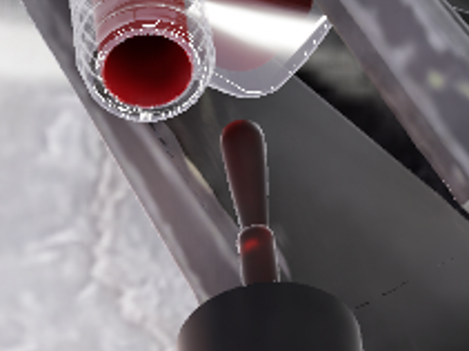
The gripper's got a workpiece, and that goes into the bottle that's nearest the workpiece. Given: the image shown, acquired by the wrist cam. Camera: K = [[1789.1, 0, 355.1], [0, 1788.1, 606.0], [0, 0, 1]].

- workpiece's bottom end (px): (241, 131)
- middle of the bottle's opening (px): (147, 71)
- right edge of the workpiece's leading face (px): (263, 129)
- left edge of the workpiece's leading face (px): (219, 133)
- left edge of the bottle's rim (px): (104, 76)
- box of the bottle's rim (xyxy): [104, 36, 190, 106]
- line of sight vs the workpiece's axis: 42°
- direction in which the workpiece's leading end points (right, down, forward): [-0.11, -0.84, 0.54]
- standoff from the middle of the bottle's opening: 0.4 mm
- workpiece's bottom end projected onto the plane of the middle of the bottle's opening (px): (241, 128)
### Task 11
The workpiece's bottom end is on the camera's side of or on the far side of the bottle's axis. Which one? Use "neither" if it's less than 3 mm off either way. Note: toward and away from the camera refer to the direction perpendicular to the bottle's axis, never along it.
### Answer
far side
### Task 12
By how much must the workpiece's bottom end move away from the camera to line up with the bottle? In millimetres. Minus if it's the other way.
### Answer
-7.2
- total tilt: 1°
